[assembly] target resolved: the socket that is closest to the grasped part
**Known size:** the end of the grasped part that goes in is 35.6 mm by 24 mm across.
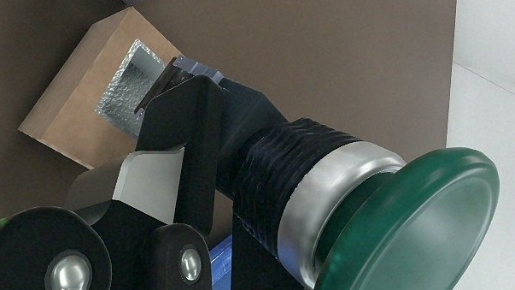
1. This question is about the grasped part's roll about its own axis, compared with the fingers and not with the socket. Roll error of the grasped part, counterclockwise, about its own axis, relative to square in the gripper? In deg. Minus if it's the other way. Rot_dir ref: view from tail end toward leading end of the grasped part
0.2
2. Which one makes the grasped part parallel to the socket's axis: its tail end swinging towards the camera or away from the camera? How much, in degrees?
7.5 deg away
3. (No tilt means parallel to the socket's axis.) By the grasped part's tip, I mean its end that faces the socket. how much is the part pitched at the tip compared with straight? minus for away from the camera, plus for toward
-7.5°
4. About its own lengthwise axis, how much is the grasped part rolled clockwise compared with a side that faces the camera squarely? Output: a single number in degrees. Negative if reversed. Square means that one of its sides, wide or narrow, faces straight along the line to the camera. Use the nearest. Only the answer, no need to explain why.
3.0
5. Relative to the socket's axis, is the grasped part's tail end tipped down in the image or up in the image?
down
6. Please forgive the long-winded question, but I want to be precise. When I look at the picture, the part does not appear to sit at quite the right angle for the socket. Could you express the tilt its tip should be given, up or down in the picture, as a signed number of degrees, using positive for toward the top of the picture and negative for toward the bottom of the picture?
-16.5°
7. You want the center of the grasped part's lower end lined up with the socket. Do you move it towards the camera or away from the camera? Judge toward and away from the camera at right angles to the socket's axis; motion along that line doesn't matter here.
towards
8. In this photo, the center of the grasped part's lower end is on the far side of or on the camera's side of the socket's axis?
far side
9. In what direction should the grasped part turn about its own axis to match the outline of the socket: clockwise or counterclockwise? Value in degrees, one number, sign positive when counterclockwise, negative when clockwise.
-0.9
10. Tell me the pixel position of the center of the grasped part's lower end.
(188, 112)
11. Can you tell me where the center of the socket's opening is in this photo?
(159, 107)
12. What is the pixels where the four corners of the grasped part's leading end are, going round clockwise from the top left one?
(173, 55), (236, 113), (200, 160), (130, 110)
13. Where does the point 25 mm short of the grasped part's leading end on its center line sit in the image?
(227, 140)
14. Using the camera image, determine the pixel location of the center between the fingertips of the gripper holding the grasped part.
(228, 133)
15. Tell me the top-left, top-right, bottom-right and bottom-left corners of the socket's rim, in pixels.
(139, 45), (207, 106), (176, 163), (98, 109)
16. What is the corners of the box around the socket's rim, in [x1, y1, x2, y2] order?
[98, 45, 207, 163]
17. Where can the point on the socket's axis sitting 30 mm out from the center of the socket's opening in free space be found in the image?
(210, 110)
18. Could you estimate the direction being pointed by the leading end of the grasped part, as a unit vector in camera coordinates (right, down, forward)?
[-0.46, -0.34, 0.82]
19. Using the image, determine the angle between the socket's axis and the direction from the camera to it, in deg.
31.4
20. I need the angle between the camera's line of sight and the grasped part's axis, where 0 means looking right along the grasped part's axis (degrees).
33.2
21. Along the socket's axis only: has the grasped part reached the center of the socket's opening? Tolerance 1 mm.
no
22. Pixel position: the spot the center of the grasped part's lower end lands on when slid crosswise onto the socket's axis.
(184, 109)
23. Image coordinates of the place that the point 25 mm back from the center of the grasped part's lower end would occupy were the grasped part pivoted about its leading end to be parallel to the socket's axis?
(240, 116)
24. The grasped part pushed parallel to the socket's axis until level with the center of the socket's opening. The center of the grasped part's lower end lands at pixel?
(163, 110)
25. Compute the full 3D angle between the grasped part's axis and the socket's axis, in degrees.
18.0
